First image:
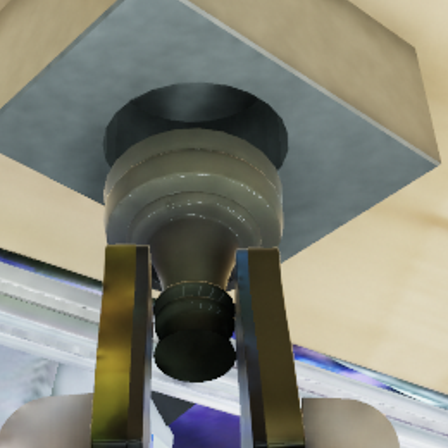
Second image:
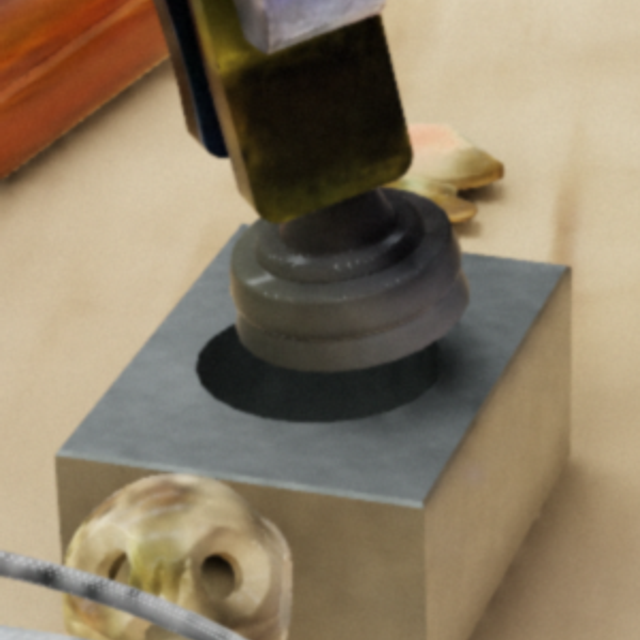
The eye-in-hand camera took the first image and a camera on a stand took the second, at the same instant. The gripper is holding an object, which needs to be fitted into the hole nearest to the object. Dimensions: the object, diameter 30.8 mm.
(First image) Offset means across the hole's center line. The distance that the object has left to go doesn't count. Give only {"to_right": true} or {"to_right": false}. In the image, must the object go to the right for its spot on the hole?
{"to_right": true}
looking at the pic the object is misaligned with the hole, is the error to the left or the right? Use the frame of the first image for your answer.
to the left
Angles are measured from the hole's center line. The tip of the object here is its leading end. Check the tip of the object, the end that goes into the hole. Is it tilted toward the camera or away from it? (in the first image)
Away from it
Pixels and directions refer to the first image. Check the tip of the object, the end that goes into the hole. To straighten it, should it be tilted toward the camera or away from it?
Toward the camera
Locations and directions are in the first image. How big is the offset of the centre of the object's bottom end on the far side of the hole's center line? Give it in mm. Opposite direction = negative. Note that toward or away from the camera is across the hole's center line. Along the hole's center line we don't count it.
4.6
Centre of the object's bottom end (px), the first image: (192, 197)
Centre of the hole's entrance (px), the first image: (195, 147)
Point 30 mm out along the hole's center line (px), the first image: (198, 292)
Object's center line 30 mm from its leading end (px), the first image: (194, 332)
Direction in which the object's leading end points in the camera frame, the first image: [0.01, -0.61, 0.79]
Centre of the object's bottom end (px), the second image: (353, 307)
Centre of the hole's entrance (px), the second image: (320, 362)
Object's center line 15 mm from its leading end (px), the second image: (334, 209)
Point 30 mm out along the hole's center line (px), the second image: (314, 156)
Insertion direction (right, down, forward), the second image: [-0.02, 0.88, 0.47]
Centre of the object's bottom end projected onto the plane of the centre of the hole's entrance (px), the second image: (354, 357)
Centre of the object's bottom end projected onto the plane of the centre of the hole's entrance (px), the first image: (192, 164)
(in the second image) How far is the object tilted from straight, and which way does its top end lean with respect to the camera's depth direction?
3.5 degrees, top end toward the camera
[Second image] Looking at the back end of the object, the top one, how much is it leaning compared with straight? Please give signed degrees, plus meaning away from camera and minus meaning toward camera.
-3.5°
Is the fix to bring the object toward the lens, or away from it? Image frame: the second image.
Toward the lens, 1.2 mm.
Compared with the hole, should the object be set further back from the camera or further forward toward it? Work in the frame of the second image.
Further forward
